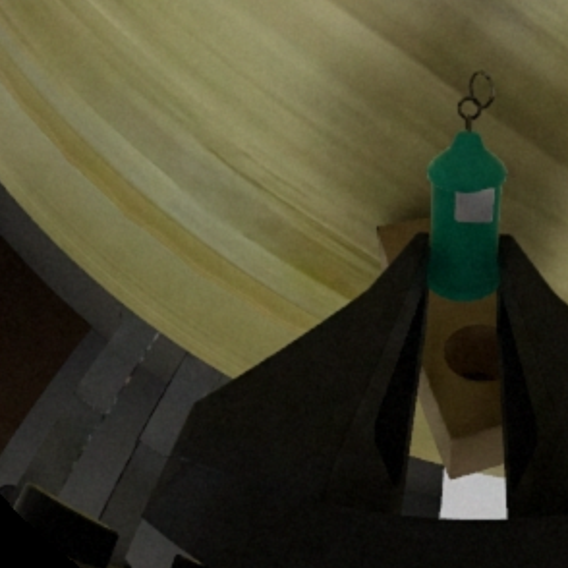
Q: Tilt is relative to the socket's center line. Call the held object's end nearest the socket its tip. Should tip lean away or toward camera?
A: away
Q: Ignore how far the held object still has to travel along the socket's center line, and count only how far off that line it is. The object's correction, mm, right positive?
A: 6.6 mm
